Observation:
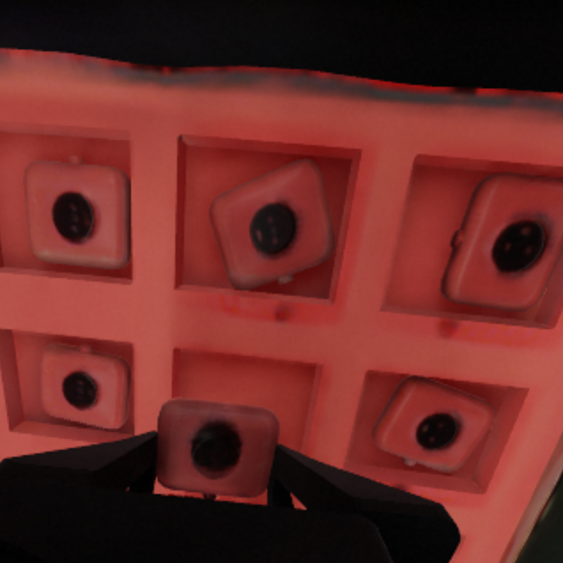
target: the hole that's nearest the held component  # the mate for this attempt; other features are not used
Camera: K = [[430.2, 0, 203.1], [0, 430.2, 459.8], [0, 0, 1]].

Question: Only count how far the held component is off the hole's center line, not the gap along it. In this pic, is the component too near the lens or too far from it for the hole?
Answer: Too far

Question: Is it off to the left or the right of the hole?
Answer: left

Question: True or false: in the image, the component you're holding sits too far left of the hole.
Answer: True

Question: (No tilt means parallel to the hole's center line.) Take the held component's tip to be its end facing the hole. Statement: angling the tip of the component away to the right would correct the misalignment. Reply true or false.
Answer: true
